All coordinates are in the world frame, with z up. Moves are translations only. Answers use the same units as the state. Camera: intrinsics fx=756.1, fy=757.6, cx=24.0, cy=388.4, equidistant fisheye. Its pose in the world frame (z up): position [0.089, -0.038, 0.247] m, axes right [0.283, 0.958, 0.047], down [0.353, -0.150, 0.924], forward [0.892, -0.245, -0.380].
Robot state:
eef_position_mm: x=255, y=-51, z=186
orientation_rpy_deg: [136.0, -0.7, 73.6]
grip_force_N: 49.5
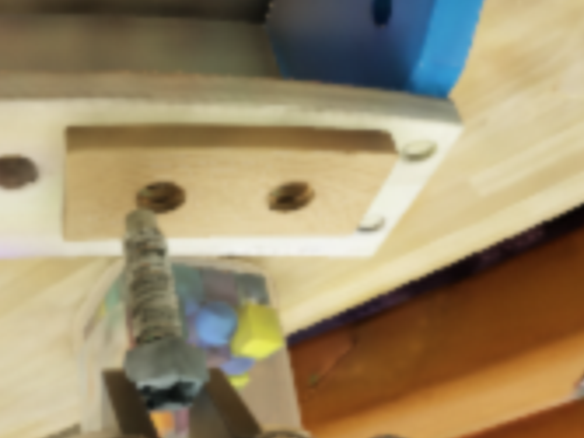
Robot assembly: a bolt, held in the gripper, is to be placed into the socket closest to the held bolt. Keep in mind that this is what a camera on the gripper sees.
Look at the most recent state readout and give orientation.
[136.0, -0.7, 73.6]
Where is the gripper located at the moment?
x=255, y=-51, z=186
